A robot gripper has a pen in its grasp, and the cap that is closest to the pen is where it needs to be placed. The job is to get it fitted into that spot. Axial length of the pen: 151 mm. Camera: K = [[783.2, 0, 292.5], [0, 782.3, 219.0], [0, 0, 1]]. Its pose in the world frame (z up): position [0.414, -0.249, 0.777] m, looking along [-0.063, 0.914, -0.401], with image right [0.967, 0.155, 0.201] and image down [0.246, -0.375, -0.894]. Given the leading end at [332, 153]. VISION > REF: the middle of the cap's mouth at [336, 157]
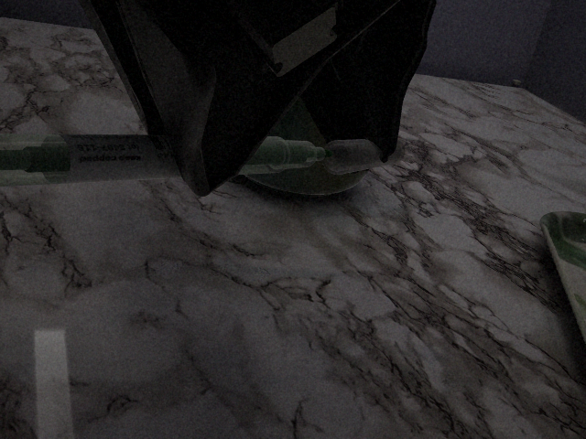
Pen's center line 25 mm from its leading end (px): [280, 154]
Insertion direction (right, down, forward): [0.53, -0.13, 0.84]
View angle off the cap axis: 29°
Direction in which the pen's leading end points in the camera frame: [0.60, -0.08, 0.80]
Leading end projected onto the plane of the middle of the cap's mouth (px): [341, 152]
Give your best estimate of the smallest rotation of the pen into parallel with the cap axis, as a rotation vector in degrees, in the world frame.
[1, 0, 5]
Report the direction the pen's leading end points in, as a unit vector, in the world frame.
[0.51, 0.85, -0.13]
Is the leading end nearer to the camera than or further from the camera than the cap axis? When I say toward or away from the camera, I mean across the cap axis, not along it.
Nearer
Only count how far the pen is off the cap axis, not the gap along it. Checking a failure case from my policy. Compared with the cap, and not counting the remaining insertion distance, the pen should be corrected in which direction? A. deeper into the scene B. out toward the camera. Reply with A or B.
A
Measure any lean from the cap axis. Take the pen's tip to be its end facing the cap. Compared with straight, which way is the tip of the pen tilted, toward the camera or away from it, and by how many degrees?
Toward the camera, 4°
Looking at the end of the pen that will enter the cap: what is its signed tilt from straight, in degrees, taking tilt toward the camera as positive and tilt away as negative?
4°
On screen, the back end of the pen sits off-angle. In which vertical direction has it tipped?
Up
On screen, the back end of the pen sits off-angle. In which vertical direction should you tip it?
Down
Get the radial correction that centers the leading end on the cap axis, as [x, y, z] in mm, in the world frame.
[-1.0, 0.2, -2.0]
